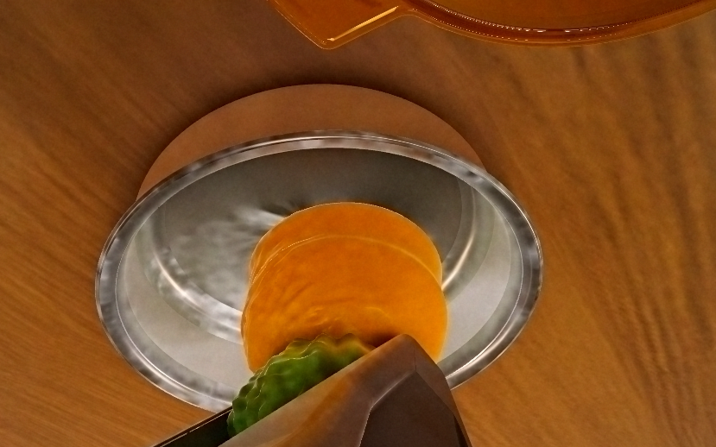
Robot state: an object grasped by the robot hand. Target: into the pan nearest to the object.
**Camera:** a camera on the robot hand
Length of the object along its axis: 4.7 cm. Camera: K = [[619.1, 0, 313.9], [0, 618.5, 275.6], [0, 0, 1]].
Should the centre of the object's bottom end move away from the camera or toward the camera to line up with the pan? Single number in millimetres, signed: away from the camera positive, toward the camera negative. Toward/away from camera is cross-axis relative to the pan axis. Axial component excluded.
17
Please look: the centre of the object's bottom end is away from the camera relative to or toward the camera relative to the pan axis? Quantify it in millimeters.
17 mm toward
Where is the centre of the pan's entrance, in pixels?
(321, 317)
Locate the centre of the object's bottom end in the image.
(344, 277)
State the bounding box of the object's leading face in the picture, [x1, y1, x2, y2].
[249, 199, 440, 339]
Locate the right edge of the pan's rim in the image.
(528, 297)
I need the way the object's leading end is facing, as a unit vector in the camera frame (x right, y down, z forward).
[0.03, -0.68, 0.74]
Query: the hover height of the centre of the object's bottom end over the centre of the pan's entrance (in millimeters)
4
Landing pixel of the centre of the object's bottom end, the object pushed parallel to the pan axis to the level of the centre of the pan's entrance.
(342, 263)
